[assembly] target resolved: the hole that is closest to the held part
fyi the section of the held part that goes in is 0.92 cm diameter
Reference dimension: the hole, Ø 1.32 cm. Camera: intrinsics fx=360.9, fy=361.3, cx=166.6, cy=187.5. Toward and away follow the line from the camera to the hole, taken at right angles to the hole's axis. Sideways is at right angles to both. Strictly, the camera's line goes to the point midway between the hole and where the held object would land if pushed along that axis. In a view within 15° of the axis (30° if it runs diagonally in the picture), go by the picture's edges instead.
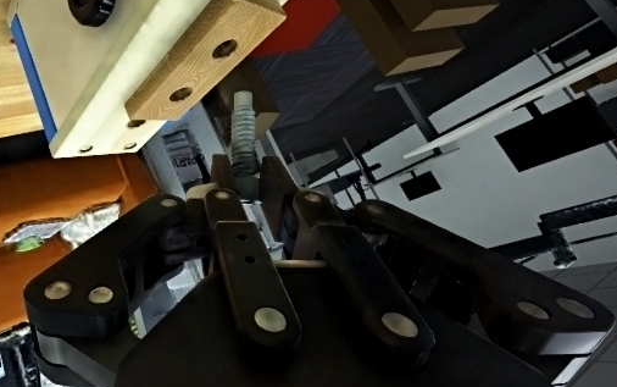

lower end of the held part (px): (242, 94)
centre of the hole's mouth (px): (224, 49)
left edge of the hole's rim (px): (213, 57)
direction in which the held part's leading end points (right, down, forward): [0.03, -0.98, 0.18]
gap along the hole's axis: 25.1 mm
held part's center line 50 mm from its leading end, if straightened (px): (290, 188)
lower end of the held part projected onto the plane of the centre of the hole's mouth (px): (221, 51)

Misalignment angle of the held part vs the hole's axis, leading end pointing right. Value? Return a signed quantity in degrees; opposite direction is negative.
24

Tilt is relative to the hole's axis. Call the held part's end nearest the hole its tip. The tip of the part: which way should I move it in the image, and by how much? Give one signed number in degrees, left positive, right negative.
24°
